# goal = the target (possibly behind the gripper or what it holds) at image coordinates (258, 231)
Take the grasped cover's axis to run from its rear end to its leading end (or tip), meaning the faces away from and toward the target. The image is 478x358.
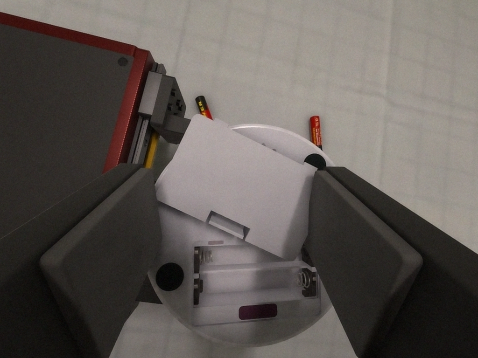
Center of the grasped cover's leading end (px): [229, 218]
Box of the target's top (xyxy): [141, 123, 358, 349]
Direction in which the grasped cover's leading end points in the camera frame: [-0.05, -0.03, 1.00]
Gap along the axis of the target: 4.9 mm
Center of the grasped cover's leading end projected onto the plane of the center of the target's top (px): [227, 216]
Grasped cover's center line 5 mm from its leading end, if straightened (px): [230, 220]
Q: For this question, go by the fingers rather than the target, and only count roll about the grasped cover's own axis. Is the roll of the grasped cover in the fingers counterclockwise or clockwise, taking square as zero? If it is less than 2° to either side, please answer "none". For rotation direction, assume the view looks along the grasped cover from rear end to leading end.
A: Clockwise
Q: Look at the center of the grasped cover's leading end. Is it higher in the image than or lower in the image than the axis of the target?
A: Higher
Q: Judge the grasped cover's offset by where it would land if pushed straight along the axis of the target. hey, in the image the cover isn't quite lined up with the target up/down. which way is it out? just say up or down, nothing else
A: up
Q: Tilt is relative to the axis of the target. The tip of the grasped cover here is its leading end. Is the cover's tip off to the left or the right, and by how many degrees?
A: The right, 6°
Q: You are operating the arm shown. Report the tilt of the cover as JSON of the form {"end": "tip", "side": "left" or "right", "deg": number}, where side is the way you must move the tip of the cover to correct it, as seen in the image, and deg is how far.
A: {"end": "tip", "side": "left", "deg": 6}
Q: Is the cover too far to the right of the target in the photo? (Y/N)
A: N
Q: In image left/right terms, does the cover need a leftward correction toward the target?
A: No
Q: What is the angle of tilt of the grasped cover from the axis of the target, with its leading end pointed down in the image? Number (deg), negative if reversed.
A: -6
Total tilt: 8°
